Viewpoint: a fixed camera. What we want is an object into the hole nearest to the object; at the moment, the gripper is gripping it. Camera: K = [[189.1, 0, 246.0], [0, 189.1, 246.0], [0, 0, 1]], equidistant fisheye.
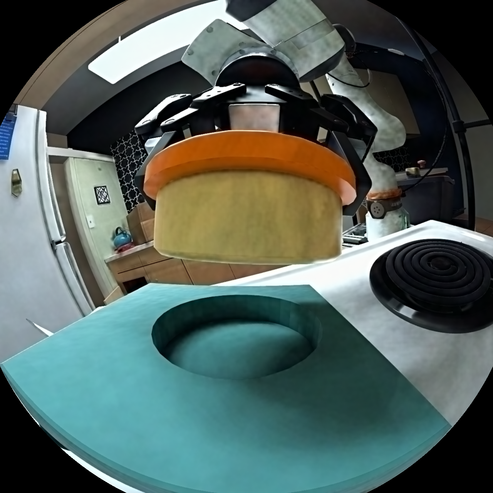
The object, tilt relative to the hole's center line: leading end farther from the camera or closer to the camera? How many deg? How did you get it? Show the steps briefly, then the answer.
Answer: If it were straight, the object would be seen about 84° from end-on
It's seen about 86° from end-on
Its back end leans 86 - 84 = 2° farther from the camera, so its leading end points closer to the camera
Answer: 2 degrees closer
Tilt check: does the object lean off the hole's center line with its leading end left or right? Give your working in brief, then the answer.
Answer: Leading end at [247, 253]
20 mm back along its center line: [249, 201]
If it were straight, that would be at [246, 201]
The difference has a component of 2.6 px right
At about 2.61 px/mm, that's 2.6 / 2.61 = 1.0 mm
Its back end leans asin(1.0 / 20) = 3° that way, so its leading end points left
Answer: Left
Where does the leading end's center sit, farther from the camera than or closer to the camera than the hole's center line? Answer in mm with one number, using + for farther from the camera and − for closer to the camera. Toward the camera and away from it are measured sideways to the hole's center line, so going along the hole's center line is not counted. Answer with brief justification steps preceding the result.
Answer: Leading end at [247, 253], hole at [236, 321]
Gap along the axis ≈ 29.0 mm
Pushed straight in, it lands at [248, 322]
Its miss has a component of 1.9 px closer to the camera
Scale that way ≈ 1.06 px/mm
Offset = 1.9 / 1.06 = 1.8 mm
Answer: -1.8
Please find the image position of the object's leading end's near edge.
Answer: [253, 265]
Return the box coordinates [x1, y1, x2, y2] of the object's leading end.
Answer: [155, 248, 338, 265]
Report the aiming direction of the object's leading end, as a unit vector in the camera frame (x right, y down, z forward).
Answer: [-0.04, 1.00, 0.03]
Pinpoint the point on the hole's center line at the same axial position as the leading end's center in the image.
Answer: [234, 253]
